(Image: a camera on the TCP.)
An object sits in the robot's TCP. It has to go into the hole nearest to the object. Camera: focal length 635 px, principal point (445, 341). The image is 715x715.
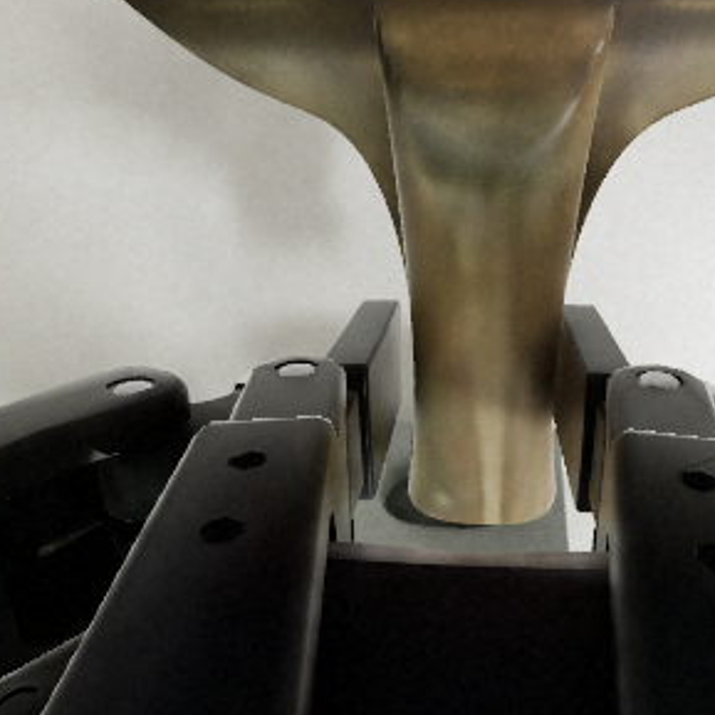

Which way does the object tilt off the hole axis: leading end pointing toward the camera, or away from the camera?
toward
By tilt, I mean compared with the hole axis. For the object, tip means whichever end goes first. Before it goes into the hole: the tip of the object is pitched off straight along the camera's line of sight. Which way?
Toward the lens
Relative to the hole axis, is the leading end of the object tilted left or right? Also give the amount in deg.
1° right
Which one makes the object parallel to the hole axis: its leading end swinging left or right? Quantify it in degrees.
1° left
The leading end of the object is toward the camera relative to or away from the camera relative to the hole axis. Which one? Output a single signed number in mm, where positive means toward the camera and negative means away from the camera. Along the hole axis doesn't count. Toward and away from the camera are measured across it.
16.6
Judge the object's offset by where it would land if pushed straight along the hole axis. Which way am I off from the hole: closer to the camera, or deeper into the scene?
Closer to the camera.
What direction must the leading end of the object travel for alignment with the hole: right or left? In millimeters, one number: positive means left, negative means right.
8.1
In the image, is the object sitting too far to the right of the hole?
Yes
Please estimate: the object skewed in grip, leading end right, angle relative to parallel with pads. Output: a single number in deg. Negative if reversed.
0
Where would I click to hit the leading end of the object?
(480, 487)
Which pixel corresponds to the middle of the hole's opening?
(448, 482)
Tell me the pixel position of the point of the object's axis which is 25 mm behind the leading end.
(483, 412)
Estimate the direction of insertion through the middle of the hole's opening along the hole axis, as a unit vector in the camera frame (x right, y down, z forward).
[0.00, 0.69, 0.72]
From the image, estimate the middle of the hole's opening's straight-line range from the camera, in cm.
17.7 cm
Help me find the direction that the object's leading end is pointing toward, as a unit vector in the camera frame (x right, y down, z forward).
[0.02, 0.75, 0.66]
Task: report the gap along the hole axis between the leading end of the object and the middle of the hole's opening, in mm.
25.7
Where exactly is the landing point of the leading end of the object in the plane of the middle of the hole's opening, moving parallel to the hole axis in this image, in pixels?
(476, 540)
